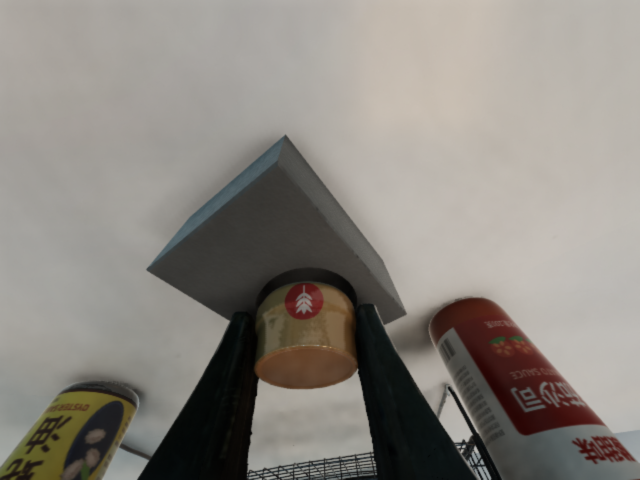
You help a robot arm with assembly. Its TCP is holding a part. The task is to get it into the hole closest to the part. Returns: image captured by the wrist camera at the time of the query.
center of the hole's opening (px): (307, 306)
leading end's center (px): (306, 311)
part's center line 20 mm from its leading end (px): (306, 366)
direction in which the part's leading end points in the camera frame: [-0.05, -0.63, 0.77]
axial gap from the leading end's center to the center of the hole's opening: 0.004 m
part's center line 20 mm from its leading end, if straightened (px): (307, 363)
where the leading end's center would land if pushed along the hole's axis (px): (306, 303)
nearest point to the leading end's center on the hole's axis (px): (307, 314)
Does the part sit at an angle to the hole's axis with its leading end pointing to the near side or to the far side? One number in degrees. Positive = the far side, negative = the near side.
-5
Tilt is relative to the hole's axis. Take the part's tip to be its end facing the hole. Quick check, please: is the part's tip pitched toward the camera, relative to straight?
Yes
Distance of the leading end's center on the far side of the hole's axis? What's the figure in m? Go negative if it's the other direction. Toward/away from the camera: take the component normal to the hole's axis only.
-0.002
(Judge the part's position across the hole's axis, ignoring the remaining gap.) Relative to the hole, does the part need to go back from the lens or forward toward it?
Back from the lens, 2 mm.
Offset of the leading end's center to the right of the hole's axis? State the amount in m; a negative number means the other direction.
0.000
